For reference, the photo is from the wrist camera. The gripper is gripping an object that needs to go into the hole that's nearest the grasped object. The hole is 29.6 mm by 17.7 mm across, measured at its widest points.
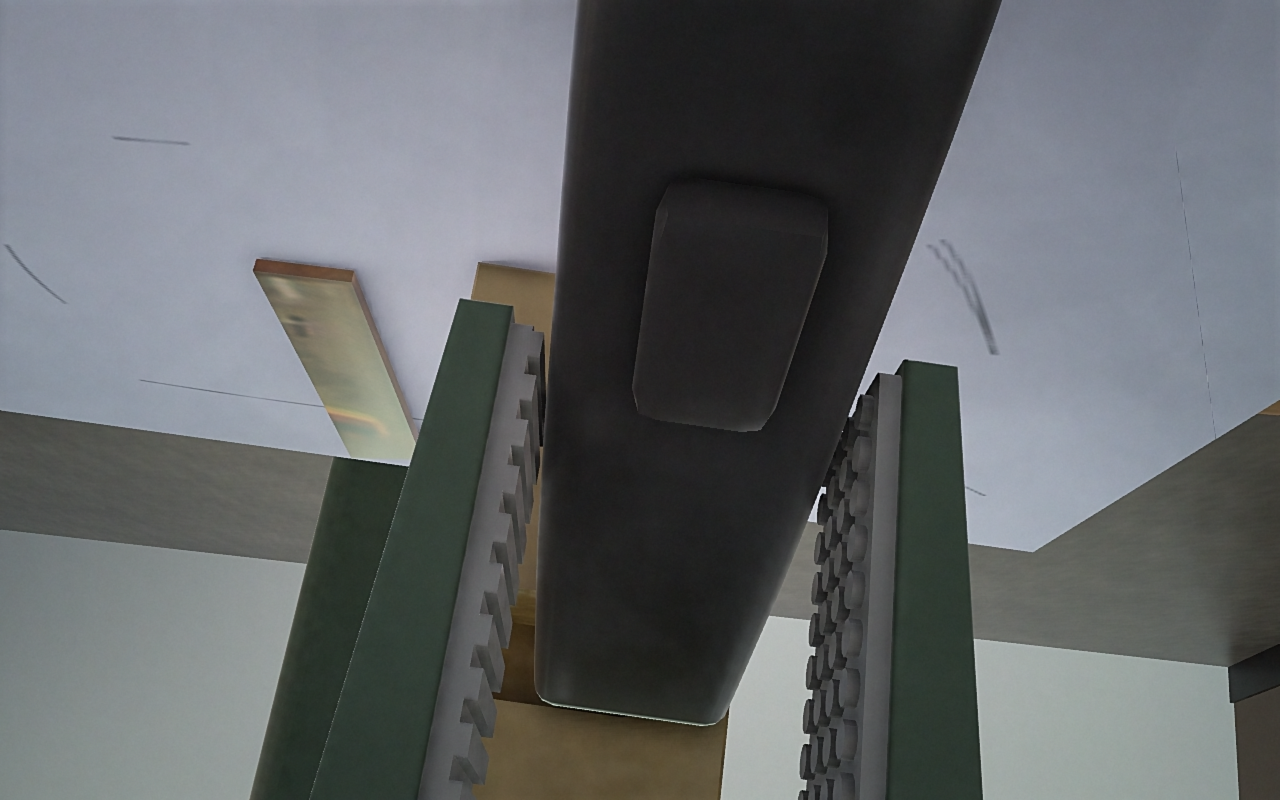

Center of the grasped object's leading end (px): [633, 665]
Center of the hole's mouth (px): [556, 649]
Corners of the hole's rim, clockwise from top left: [473, 581], [656, 607], [642, 720], [452, 693]
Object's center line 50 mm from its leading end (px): [666, 512]
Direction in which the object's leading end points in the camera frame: [-0.08, 0.55, 0.83]

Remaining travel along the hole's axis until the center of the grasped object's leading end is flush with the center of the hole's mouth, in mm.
Hard to tell when looking along the axis: about 2 to 22 mm. A look from the side would settle it.
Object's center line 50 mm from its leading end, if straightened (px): [663, 599]
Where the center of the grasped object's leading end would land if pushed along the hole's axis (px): [631, 670]

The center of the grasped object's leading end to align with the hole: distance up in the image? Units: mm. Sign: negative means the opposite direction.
3.2

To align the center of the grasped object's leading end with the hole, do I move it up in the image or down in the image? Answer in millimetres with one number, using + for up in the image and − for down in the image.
3.2

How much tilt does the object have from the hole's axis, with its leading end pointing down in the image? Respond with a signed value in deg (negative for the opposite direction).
12.0

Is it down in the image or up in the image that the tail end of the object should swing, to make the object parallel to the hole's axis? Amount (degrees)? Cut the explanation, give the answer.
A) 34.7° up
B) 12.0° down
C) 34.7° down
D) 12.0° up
B

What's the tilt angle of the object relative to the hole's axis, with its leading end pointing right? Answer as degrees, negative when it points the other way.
-0.6
